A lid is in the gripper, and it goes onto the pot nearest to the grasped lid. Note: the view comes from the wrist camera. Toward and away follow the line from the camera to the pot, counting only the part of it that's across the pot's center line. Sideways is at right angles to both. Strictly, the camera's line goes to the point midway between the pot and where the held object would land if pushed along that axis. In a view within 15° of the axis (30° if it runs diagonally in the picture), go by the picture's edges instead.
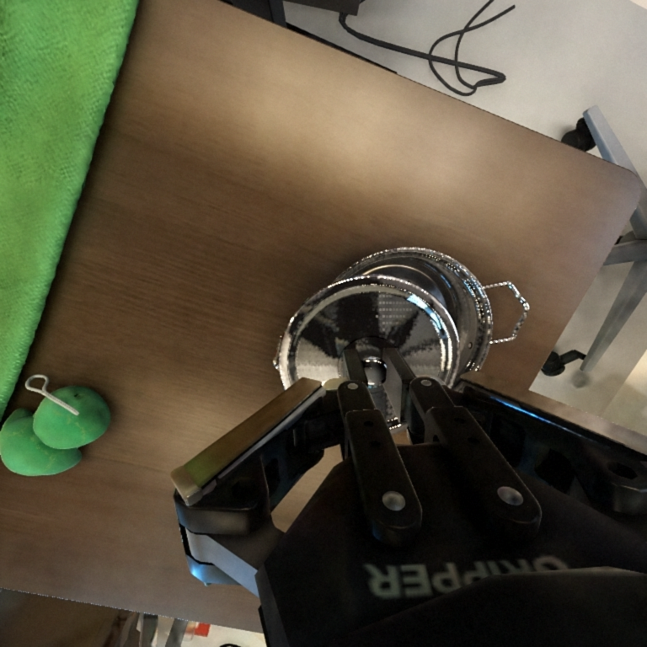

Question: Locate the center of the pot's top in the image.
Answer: (401, 340)
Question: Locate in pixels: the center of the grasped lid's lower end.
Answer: (368, 362)
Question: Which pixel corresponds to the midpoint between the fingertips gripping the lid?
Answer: (369, 365)
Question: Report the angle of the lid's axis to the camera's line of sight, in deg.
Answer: 28°
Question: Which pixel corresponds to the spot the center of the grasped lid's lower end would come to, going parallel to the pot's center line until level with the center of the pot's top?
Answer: (368, 361)
